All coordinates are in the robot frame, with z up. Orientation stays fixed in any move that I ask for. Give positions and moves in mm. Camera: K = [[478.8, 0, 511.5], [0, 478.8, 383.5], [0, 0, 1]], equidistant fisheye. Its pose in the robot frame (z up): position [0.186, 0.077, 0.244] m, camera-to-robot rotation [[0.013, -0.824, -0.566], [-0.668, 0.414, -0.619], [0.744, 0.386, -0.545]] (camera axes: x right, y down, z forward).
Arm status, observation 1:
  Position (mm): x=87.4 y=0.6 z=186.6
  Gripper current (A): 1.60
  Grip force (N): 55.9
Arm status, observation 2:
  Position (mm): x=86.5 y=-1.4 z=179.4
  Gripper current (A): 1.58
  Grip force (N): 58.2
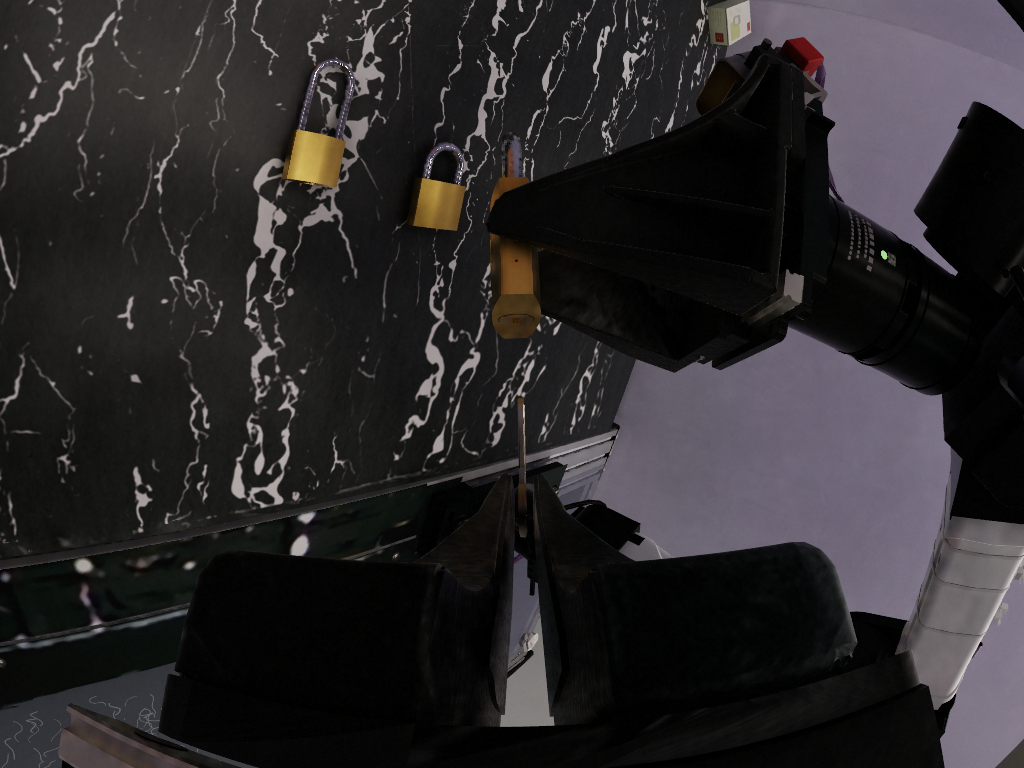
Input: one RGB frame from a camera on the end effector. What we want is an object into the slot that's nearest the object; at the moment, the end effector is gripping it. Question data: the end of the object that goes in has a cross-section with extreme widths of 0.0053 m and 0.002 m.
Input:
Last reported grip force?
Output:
58.2 N
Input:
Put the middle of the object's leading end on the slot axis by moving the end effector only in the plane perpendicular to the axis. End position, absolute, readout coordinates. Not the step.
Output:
x=81.9 y=-4.7 z=175.9
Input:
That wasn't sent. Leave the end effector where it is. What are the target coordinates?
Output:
x=86.5 y=-1.4 z=179.4
